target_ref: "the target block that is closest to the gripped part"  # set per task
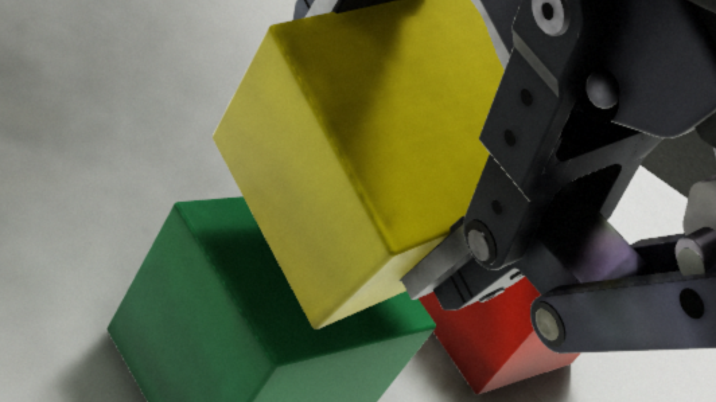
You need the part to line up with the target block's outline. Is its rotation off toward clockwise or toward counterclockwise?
It's off toward counterclockwise.

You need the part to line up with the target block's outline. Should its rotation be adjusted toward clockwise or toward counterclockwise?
It should be adjusted toward clockwise.

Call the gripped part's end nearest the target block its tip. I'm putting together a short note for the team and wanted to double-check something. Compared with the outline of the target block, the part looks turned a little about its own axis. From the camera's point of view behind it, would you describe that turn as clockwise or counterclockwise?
Counterclockwise

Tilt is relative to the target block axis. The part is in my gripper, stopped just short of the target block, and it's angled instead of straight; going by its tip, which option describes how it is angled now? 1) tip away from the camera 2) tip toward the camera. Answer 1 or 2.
1

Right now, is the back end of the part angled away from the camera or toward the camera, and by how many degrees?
Toward the camera, 24 degrees

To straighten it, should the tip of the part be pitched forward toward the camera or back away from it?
The tip should be pitched forward toward the camera.
